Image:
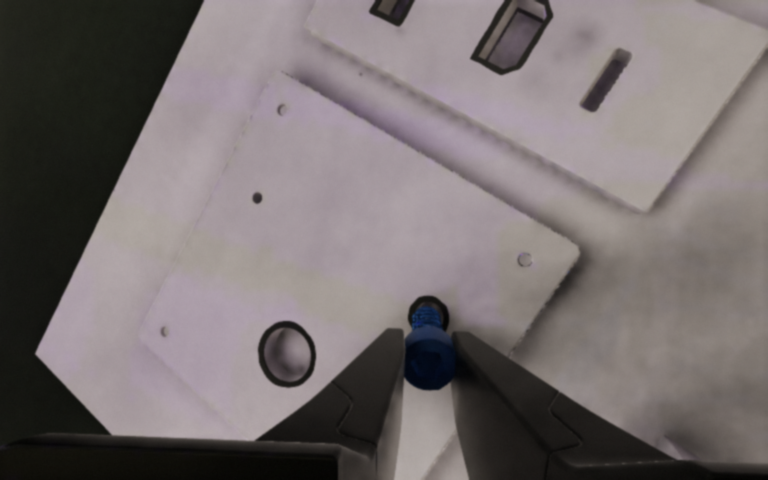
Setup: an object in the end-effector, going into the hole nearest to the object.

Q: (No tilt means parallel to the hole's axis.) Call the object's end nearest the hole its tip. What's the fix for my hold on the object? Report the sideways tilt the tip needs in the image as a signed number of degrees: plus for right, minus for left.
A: 14°
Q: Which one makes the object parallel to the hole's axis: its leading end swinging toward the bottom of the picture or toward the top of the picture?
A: down
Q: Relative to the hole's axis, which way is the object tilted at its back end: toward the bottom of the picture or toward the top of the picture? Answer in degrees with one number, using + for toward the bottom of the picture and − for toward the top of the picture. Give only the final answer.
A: +12
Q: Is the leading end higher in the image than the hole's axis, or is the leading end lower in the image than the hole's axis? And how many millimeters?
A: 0 mm
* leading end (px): x=426, y=319
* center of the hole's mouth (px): x=428, y=317
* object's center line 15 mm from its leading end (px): x=427, y=341
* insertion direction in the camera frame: [0.31, 0.01, 0.95]
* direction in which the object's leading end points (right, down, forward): [0.07, -0.20, 0.98]
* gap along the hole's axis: 2 mm
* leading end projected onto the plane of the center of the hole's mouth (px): x=427, y=318
